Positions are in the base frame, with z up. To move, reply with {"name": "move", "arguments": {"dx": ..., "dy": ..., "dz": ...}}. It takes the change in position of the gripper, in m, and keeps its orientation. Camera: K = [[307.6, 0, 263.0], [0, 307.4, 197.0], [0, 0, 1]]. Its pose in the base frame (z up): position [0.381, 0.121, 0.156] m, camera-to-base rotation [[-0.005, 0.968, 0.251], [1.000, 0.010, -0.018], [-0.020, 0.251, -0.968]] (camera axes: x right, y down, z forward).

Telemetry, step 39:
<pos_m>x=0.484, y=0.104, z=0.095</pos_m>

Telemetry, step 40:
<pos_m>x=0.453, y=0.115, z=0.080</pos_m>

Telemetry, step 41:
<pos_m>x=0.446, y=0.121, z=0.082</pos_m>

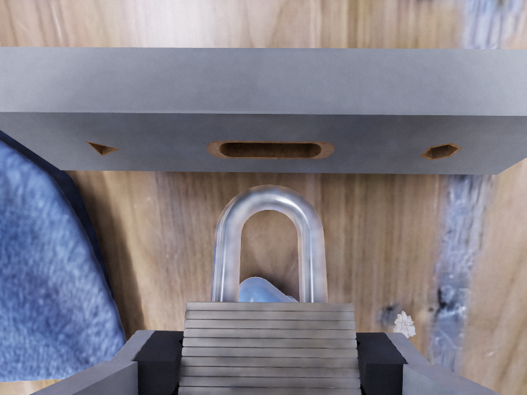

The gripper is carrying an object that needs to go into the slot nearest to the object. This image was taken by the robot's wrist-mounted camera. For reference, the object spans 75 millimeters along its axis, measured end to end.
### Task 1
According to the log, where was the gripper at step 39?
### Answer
x=0.484, y=0.104, z=0.095
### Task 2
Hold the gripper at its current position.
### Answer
{"name": "move", "arguments": {"dx": 0.000, "dy": 0.000, "dz": 0.000}}
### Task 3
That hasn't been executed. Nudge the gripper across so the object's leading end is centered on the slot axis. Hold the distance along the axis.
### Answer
{"name": "move", "arguments": {"dx": 0.002, "dy": 0.000, "dz": -0.002}}
